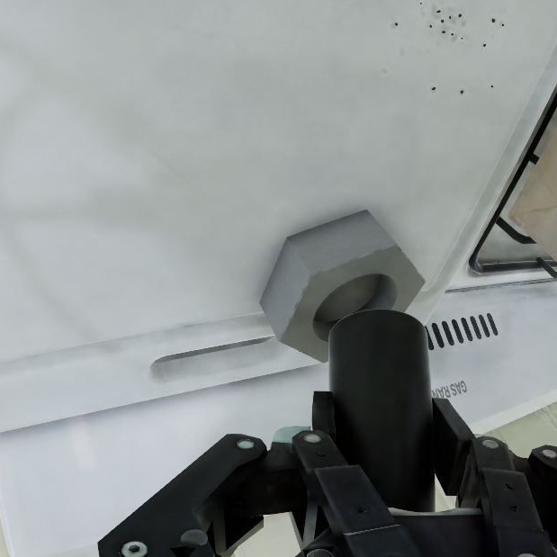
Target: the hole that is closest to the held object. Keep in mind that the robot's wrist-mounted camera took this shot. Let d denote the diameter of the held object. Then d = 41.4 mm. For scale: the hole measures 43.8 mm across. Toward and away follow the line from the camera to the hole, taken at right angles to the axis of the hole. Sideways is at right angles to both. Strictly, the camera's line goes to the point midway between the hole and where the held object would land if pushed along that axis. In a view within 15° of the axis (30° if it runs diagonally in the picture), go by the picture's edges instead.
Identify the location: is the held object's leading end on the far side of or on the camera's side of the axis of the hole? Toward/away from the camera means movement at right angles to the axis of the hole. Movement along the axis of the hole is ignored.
Camera's side

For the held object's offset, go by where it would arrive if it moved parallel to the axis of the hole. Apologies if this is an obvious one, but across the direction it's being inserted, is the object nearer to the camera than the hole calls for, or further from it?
nearer

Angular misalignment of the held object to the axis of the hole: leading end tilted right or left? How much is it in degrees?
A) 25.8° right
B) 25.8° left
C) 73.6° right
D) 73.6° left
A

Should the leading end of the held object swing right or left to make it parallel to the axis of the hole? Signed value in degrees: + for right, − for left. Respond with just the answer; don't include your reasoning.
-25.8

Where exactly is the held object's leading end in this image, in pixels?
(377, 335)

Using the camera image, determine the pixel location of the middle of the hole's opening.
(356, 310)

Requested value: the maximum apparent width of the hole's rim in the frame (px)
95 px

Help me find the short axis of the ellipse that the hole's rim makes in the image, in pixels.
53 px

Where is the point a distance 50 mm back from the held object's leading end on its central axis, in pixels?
(381, 451)

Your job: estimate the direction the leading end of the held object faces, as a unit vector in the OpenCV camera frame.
[0.05, -0.89, 0.46]

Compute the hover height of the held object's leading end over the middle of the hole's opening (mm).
21.1 mm

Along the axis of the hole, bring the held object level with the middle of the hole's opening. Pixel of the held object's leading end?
(354, 300)
